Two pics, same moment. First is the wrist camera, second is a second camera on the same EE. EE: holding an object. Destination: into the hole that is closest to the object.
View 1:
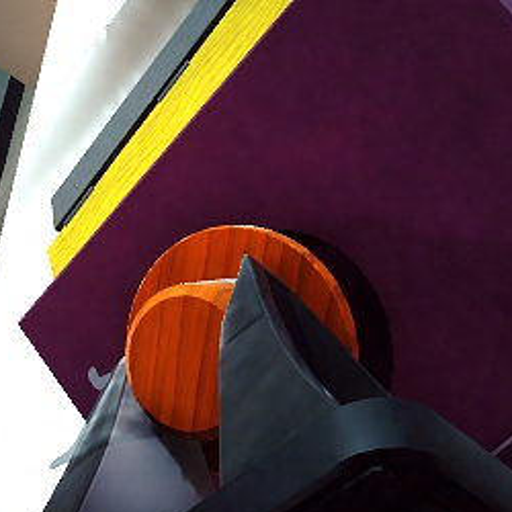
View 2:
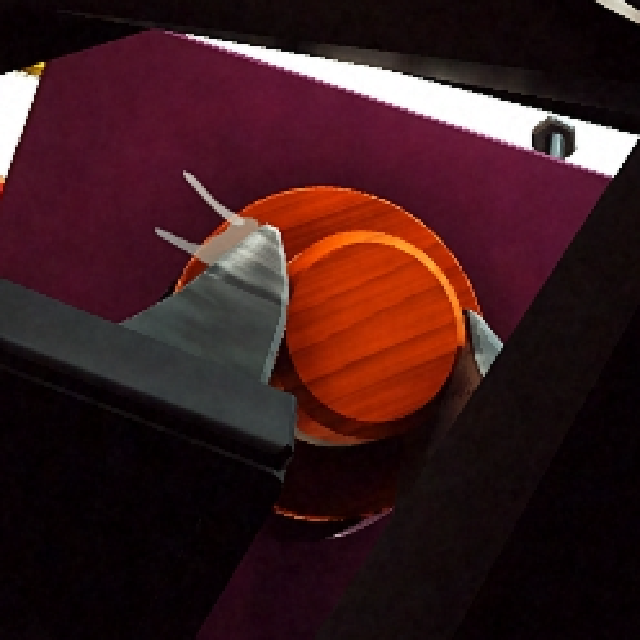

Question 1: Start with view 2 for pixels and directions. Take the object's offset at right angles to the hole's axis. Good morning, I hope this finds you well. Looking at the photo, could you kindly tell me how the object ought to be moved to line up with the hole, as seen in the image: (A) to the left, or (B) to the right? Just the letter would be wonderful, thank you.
A
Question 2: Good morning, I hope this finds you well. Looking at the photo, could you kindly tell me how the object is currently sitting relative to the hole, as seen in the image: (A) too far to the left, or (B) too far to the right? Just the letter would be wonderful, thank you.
B
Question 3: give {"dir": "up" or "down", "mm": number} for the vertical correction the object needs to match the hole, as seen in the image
{"dir": "down", "mm": 1.3}
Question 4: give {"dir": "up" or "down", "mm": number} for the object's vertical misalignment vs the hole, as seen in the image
{"dir": "up", "mm": 1.3}
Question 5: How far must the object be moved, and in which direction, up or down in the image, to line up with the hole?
1.3 mm down
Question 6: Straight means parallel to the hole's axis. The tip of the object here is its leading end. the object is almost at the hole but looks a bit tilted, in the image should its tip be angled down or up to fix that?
its tip should be angled down.
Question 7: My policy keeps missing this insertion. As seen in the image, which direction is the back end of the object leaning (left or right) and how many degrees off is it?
Right, 3 degrees
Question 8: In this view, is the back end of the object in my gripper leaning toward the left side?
No
